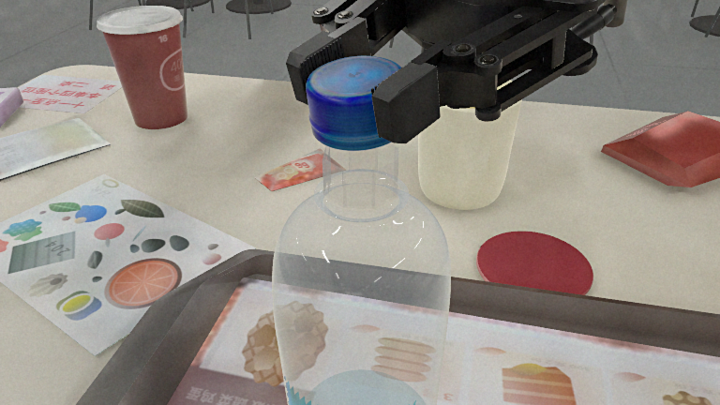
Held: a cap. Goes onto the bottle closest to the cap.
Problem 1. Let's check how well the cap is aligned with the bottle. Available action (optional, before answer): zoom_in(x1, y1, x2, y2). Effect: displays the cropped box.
zoom_in(270, 30, 420, 180)
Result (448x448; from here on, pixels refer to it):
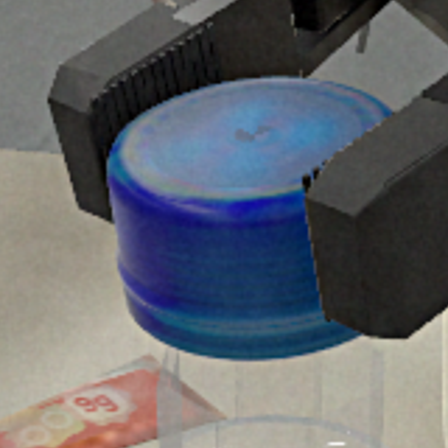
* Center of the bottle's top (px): (271, 370)
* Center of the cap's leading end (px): (270, 282)
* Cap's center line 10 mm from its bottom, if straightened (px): (269, 194)
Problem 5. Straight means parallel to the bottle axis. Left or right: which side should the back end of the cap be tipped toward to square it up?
Right
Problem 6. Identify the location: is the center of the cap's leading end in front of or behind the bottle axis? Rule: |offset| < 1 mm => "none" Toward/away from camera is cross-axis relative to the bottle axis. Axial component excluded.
Behind
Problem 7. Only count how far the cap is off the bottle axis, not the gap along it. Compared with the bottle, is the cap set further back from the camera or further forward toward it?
Further back
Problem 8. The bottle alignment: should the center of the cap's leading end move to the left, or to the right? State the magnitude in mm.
0.1 mm right
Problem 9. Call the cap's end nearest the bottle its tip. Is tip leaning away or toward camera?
away
